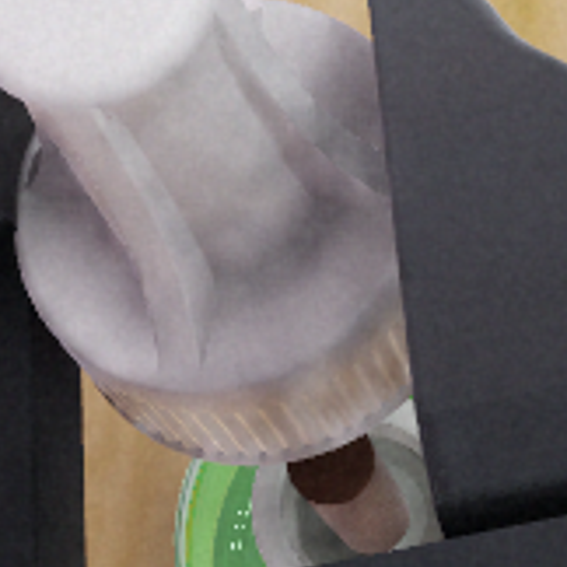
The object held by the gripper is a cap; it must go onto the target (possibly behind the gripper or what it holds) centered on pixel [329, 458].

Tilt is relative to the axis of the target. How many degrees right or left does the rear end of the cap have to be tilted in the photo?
6° right.
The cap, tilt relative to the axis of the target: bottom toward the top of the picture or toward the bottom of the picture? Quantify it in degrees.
down, 9°
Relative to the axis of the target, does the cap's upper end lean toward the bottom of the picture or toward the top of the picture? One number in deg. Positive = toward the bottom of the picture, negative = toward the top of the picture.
-9
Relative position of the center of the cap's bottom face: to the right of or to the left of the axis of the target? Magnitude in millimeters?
left, 1 mm
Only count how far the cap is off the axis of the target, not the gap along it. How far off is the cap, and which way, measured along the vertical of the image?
10 mm toward the top
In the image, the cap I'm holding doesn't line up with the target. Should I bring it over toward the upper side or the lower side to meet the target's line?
lower
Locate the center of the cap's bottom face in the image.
[265, 263]
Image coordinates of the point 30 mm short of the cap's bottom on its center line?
[140, 64]
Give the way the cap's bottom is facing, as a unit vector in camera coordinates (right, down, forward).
[0.28, 0.53, 0.80]
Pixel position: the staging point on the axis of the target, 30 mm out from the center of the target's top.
[275, 385]
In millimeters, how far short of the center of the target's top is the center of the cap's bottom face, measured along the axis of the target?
Can't tell exactly from nearly end-on: about 11 to 29 mm. A side view would settle it.
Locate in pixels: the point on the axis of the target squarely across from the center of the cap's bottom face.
[288, 403]
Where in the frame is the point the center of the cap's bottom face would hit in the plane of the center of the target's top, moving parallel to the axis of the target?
[308, 334]
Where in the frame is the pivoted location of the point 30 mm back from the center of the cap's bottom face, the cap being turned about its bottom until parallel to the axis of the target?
[188, 134]
